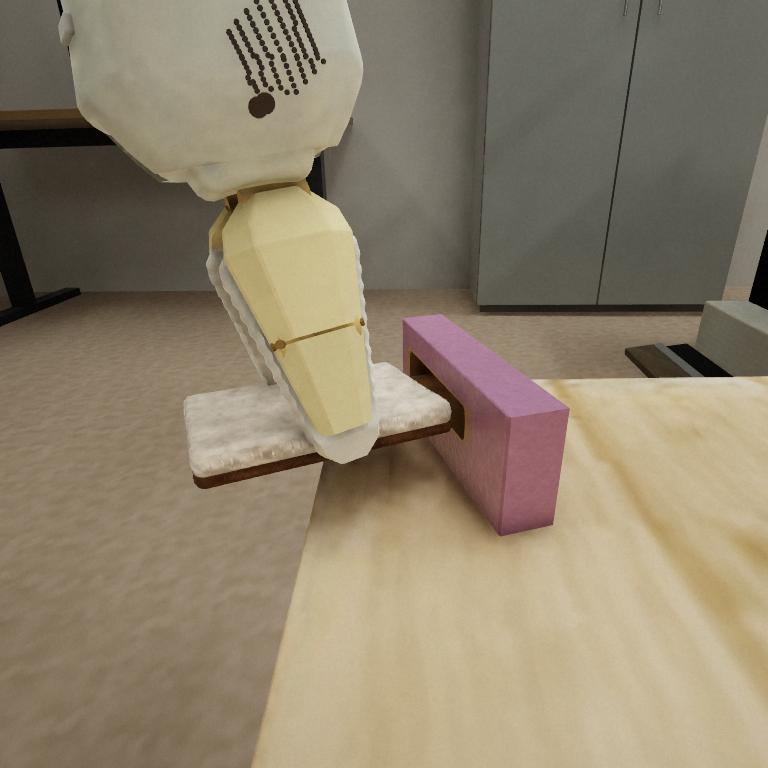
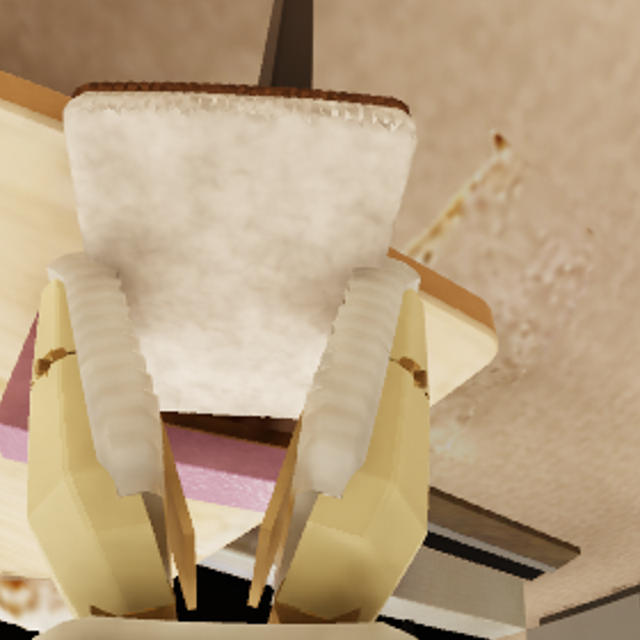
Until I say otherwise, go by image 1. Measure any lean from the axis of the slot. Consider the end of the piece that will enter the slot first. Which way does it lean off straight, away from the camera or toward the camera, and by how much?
Away from the camera, 7°
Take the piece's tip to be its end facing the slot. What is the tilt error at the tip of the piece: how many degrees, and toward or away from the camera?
7° away from the camera
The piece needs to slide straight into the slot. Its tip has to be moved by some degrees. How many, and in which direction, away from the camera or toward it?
7 degrees, toward the camera.
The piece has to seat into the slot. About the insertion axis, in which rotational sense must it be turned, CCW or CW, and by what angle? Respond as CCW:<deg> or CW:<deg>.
CW:6
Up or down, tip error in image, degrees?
Up 3°
